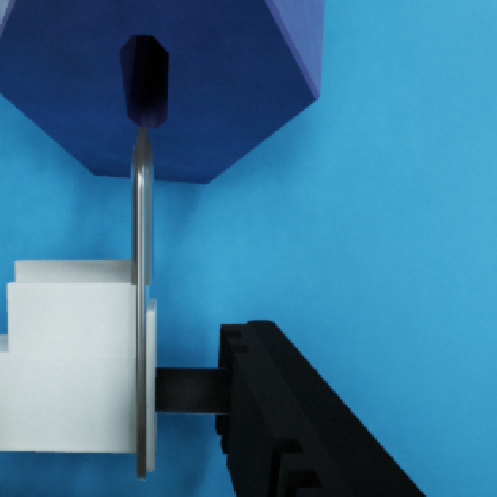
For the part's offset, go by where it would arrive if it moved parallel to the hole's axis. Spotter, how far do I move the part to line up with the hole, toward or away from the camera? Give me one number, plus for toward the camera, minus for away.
+2 mm
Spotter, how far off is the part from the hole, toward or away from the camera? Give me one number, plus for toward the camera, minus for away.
-2 mm
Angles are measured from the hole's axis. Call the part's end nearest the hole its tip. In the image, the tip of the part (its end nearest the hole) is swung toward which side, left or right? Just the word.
left
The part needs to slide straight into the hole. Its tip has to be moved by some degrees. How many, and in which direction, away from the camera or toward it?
13 degrees, away from the camera.
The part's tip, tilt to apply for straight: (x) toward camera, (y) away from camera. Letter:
y
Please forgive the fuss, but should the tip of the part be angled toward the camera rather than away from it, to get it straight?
No
